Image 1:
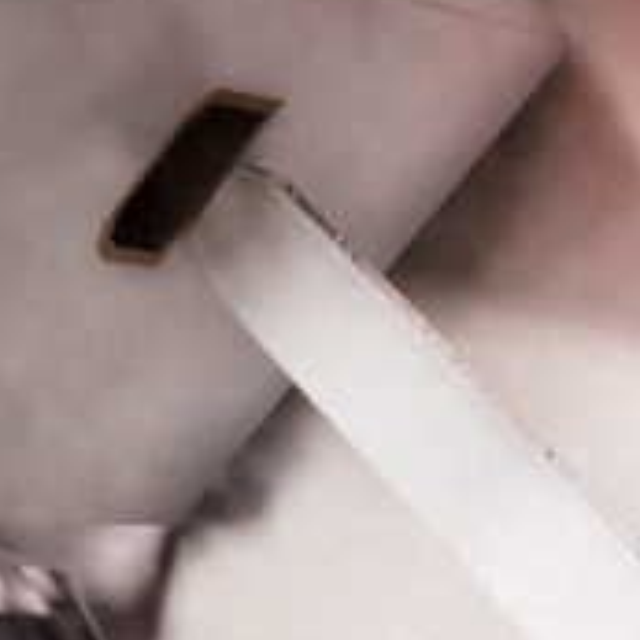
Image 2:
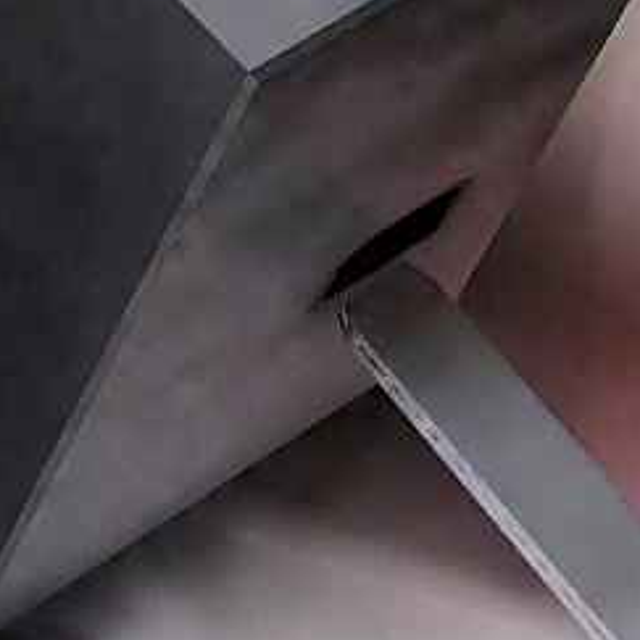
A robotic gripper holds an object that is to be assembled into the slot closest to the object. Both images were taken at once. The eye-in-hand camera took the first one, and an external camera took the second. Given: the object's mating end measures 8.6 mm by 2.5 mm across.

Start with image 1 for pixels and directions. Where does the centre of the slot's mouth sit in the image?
(180, 179)
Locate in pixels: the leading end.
(216, 203)
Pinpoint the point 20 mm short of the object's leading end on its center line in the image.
(426, 423)
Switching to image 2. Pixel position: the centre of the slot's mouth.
(392, 241)
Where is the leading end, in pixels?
(370, 286)
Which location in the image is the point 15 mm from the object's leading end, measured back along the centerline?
(520, 454)
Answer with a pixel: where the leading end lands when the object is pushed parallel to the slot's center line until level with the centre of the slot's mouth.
(364, 280)
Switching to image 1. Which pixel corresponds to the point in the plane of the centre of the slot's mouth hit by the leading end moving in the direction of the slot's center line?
(212, 197)
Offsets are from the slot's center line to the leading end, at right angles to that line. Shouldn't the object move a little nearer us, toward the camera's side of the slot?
Yes
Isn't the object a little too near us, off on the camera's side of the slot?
No
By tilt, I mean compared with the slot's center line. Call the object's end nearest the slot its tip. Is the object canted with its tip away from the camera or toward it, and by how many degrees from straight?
Tip toward the camera, 5°
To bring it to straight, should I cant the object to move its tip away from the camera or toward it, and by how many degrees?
Tip away from the camera, 5°
